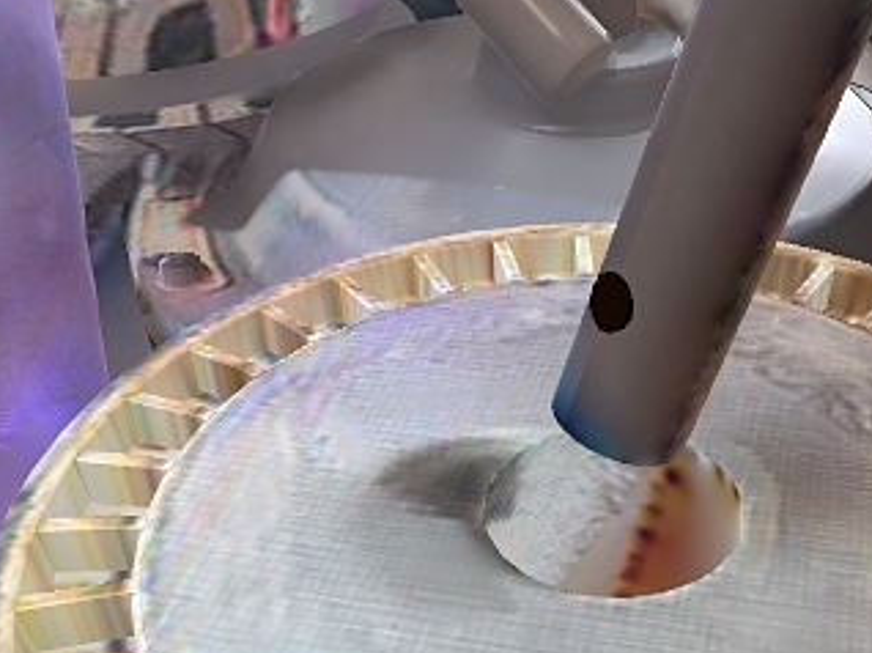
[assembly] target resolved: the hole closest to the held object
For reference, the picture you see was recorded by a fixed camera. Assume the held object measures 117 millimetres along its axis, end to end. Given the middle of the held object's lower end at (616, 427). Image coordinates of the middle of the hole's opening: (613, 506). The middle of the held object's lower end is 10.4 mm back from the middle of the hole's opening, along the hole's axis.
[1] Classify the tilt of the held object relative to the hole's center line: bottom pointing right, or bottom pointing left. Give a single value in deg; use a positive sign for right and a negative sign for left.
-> -18

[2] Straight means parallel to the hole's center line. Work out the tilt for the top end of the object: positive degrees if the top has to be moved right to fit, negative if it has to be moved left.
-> -18°

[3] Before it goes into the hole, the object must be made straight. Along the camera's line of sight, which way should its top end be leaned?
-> Toward the camera

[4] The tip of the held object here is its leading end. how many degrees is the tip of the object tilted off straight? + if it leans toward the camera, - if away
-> +8°

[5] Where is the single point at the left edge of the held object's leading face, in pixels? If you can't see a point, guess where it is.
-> (549, 405)

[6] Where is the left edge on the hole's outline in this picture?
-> (483, 502)

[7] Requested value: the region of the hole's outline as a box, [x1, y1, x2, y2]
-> [483, 428, 744, 598]

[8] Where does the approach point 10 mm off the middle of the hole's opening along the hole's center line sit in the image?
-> (616, 430)

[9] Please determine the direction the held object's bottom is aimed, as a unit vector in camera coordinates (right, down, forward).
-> [-0.32, 0.77, 0.54]

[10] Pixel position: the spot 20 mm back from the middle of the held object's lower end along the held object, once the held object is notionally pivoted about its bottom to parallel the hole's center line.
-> (623, 244)

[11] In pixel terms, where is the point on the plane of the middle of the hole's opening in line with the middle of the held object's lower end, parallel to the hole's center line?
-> (613, 507)

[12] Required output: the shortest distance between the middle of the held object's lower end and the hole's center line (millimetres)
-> 0.1

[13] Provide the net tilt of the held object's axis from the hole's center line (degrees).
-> 19
